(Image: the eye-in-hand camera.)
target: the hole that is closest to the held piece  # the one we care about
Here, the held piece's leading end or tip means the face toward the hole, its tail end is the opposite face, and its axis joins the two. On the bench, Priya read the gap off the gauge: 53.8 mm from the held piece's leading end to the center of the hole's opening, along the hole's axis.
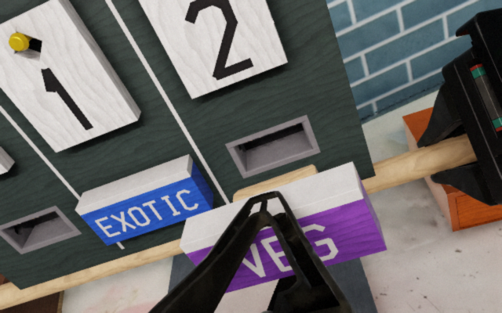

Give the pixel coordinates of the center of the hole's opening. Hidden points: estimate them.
[273, 148]

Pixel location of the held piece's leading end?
[281, 189]

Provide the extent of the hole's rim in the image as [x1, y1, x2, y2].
[233, 122, 312, 172]

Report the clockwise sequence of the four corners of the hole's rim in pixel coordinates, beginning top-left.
[233, 146], [301, 122], [312, 149], [246, 172]

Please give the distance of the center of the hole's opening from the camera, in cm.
24.0 cm

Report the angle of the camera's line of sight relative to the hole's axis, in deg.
35°

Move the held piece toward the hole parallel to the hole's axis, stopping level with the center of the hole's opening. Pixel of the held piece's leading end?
[271, 128]

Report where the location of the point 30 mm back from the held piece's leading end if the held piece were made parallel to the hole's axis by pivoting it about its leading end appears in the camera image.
[288, 236]

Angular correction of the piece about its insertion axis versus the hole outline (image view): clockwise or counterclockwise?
clockwise

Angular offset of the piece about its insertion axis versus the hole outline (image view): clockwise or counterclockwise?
counterclockwise

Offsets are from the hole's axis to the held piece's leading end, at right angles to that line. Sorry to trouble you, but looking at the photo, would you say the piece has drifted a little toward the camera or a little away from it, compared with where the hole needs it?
toward

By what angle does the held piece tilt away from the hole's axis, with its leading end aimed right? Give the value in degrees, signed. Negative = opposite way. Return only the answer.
6

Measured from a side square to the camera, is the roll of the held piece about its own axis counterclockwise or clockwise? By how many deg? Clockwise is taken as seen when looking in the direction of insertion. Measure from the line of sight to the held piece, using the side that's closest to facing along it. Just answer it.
Counterclockwise, 24°
